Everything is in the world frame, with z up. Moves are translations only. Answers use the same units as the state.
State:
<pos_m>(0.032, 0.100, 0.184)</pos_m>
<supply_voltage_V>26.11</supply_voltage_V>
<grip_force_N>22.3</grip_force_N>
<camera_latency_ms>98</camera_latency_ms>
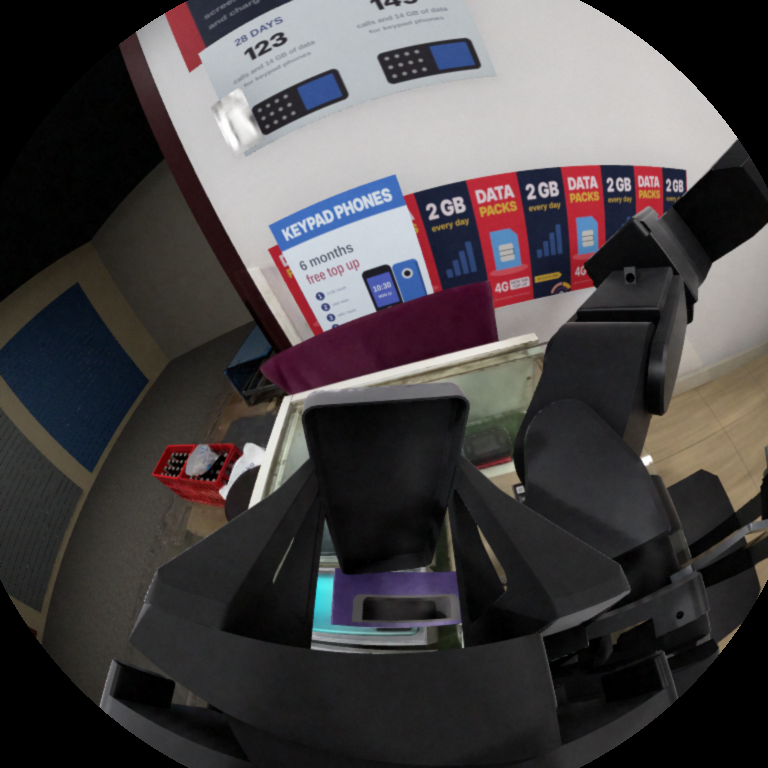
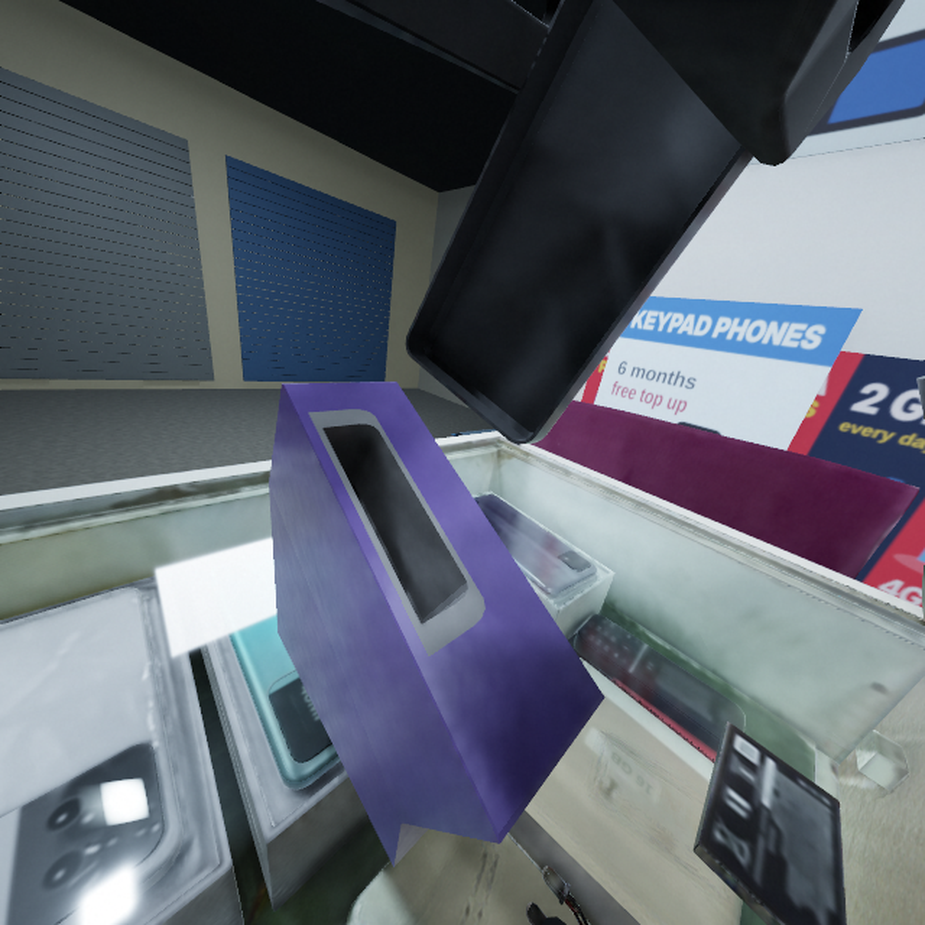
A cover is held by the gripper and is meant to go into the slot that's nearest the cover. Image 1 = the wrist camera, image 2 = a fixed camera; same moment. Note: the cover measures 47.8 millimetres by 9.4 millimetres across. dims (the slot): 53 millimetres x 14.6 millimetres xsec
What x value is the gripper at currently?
0.032
